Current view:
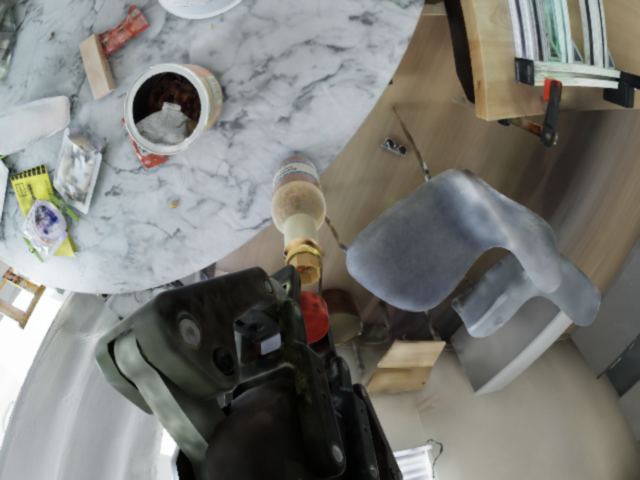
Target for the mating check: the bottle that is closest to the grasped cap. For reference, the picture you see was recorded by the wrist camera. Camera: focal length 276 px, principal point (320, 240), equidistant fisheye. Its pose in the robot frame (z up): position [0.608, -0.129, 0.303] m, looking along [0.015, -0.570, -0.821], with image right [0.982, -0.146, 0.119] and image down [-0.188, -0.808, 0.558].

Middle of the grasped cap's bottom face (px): (303, 309)
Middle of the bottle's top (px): (305, 274)
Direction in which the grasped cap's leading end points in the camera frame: [-0.11, -0.42, 0.90]
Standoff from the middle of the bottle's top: 34.4 mm
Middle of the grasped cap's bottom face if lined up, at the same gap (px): (310, 317)
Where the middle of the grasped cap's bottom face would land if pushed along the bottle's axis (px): (298, 267)

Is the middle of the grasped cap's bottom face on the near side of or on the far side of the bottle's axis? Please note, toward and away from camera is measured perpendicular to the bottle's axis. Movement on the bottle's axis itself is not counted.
Near side

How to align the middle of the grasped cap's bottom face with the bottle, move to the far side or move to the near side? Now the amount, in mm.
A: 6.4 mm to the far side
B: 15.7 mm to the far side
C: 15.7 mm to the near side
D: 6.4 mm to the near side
A

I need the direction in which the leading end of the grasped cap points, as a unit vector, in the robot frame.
[-0.01, -0.16, -0.99]

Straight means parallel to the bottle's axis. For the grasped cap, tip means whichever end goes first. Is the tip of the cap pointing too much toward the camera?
No

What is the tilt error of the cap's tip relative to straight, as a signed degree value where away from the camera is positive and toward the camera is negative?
+9.3°

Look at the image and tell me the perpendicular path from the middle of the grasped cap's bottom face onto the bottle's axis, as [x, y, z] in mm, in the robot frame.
[2.8, -6.8, 0.0]
